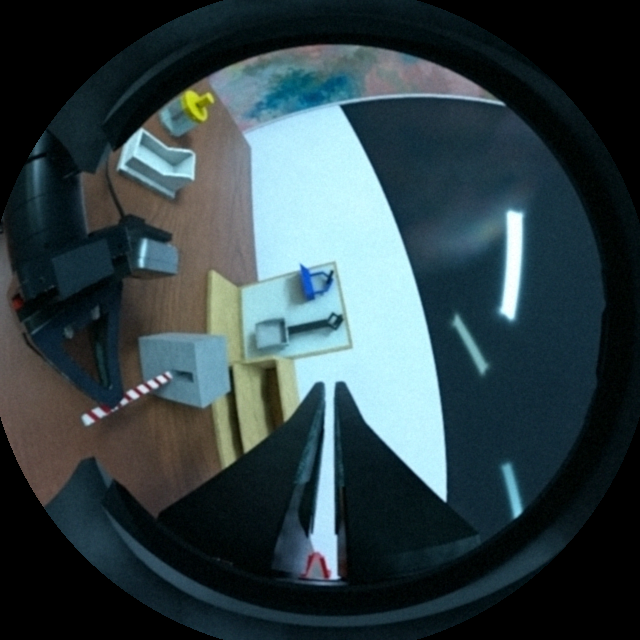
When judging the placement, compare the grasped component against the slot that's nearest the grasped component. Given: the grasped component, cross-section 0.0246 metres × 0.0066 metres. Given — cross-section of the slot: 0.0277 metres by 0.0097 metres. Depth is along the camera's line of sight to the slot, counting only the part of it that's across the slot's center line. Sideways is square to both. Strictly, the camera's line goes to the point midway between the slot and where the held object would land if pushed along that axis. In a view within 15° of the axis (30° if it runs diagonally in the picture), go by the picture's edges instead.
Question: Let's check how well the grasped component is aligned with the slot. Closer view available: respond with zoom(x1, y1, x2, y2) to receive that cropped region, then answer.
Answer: zoom(60, 300, 220, 460)
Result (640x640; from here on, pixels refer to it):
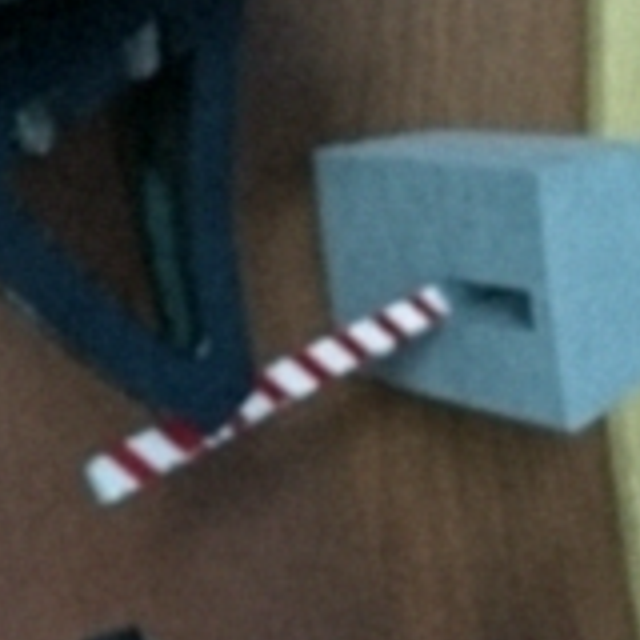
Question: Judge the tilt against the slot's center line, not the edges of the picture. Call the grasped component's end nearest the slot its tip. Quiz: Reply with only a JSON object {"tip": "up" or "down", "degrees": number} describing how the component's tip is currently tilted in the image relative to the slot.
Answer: {"tip": "up", "degrees": 5.3}
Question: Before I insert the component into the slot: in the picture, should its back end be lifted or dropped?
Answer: Lifted
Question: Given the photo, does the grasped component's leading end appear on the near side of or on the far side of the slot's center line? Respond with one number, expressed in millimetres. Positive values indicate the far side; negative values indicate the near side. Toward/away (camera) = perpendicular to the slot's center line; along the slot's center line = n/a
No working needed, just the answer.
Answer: 13.8
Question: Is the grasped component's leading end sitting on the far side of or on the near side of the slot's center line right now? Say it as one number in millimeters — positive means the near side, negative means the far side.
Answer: -13.8
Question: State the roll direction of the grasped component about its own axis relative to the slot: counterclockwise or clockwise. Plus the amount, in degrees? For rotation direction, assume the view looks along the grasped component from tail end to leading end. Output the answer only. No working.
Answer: Counterclockwise, 29.2°
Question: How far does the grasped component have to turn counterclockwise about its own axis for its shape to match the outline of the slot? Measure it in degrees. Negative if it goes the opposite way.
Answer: -29.2
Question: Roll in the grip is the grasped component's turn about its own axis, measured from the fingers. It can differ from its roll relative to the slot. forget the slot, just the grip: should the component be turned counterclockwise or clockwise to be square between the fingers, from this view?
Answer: clockwise
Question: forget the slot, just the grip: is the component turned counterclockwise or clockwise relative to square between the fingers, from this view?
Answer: counterclockwise
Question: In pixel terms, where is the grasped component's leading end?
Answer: [438, 305]
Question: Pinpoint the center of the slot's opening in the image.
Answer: [488, 304]
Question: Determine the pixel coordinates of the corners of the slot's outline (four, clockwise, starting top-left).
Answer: [444, 276], [530, 290], [535, 333], [450, 316]
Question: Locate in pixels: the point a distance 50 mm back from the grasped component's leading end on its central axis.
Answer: [277, 390]
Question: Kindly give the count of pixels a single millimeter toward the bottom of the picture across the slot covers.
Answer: 4.5
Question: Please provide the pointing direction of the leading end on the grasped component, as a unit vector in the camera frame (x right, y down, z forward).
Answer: [0.16, -0.16, 0.97]
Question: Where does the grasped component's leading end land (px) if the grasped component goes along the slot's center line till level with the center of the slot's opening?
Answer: [447, 302]
